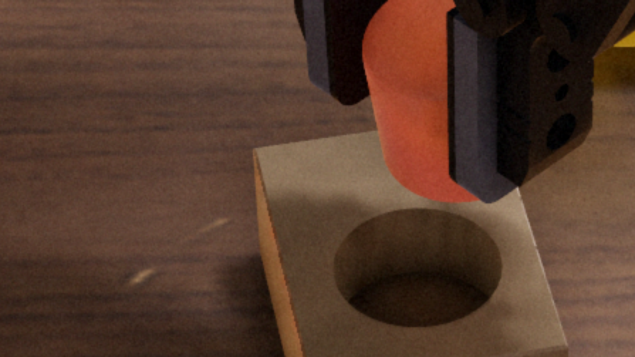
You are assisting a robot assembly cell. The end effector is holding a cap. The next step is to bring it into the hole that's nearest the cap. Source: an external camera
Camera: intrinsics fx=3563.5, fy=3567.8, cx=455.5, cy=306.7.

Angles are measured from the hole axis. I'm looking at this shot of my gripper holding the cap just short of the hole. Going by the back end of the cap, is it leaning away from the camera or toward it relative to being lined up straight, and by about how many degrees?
Toward the camera, 7°

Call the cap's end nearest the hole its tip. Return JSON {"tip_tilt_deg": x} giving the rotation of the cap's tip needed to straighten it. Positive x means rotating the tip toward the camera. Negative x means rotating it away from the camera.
{"tip_tilt_deg": 7}

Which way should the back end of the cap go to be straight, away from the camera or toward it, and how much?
Away from the camera, 7 degrees.

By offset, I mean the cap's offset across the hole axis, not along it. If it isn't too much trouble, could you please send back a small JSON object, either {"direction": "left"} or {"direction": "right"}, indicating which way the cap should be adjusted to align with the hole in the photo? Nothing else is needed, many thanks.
{"direction": "left"}

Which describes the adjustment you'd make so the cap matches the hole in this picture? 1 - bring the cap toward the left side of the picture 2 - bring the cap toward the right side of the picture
1

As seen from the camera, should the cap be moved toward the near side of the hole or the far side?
near

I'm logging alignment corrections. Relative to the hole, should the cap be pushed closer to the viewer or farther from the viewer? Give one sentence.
It should be pushed closer to the viewer.

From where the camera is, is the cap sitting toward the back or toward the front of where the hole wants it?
back

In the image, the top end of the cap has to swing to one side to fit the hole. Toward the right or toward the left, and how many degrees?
Toward the right, 7°

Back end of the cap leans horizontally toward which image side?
Left
